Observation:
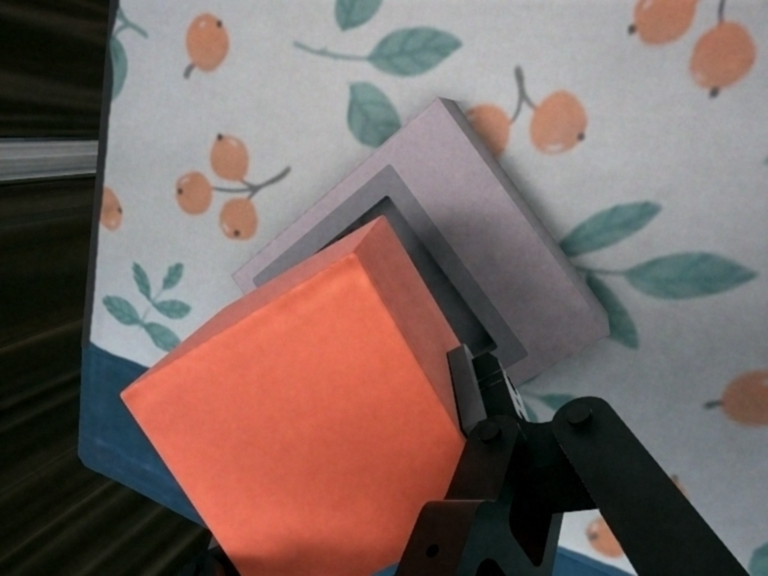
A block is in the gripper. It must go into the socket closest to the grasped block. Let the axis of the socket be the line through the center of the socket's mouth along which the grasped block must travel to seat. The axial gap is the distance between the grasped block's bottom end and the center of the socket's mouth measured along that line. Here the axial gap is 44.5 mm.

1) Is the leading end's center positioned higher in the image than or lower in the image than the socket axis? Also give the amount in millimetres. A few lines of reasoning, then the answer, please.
Leading end at (353, 353), socket at (377, 317)
Gap along the axis ≈ 44.5 mm
Pushed straight in, it lands at (393, 315)
Its miss has a component of 3.8 px up in the image
Scale that way ≈ 2.27 px/mm
Offset = 3.8 / 2.27 = 1.7 mm
Answer: higher, 1.7 mm
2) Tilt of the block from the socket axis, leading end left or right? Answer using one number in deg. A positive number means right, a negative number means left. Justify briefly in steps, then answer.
Leading end at (353, 353)
50 mm back along its center line: (326, 424)
If it were straight, that would be at (281, 421)
The difference has a component of 43.1 px right
At about 3.5 px/mm, that's 43.1 / 3.5 = 12.3 mm
Its rear end leans asin(12.3 / 50) = 14° that way, so its leading end points left
Answer: -14
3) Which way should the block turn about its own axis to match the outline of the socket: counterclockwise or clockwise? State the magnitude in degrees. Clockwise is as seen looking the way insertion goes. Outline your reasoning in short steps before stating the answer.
Across its leading end, its midline runs from (297, 264) to (406, 436)
Matched to the socket, that would run from (285, 272) to (417, 430)
So it's rolled about 8° clockwise
Answer: counterclockwise, 8°
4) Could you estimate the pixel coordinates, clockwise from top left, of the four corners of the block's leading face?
(216, 312), (383, 213), (491, 395), (326, 475)
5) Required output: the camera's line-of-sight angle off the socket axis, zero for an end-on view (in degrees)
27°
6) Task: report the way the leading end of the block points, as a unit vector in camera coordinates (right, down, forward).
[0.09, -0.26, 0.96]
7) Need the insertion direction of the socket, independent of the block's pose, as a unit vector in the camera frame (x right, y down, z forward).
[0.33, -0.25, 0.91]
